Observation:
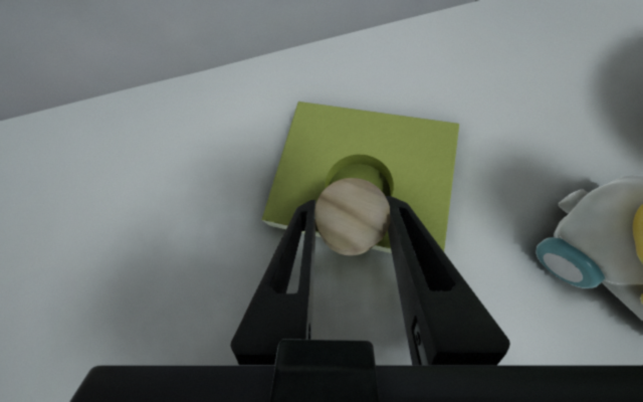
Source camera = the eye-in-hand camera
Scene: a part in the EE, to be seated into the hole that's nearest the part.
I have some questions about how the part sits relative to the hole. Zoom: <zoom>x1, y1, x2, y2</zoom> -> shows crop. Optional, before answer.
<zoom>240, 80, 480, 320</zoom>
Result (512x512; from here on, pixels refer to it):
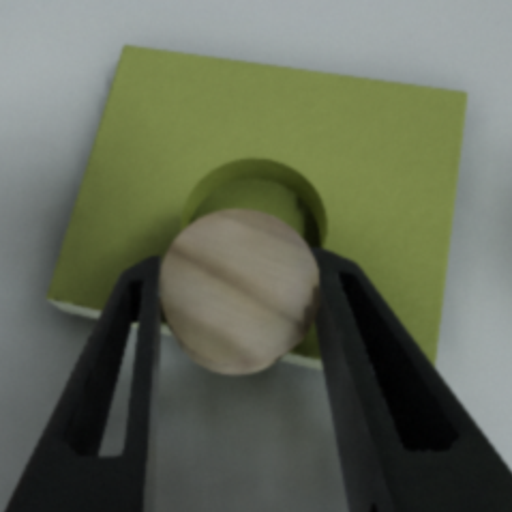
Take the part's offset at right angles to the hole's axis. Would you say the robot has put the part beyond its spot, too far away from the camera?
No
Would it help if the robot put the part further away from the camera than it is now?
Yes
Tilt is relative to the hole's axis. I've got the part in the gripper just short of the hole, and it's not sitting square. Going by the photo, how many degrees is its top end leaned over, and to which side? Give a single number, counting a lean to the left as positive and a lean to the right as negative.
-4°
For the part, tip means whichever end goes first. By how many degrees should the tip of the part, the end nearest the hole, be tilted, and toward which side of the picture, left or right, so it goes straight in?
4° to the right
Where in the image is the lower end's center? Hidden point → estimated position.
(233, 305)
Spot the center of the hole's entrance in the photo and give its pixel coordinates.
(253, 224)
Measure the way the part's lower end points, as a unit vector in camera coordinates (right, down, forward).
[0.05, 0.27, 0.96]
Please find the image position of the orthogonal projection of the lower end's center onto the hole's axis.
(253, 214)
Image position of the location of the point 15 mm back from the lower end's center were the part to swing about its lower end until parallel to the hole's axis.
(232, 289)
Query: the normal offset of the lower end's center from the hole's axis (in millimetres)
23
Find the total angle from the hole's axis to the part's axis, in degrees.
4
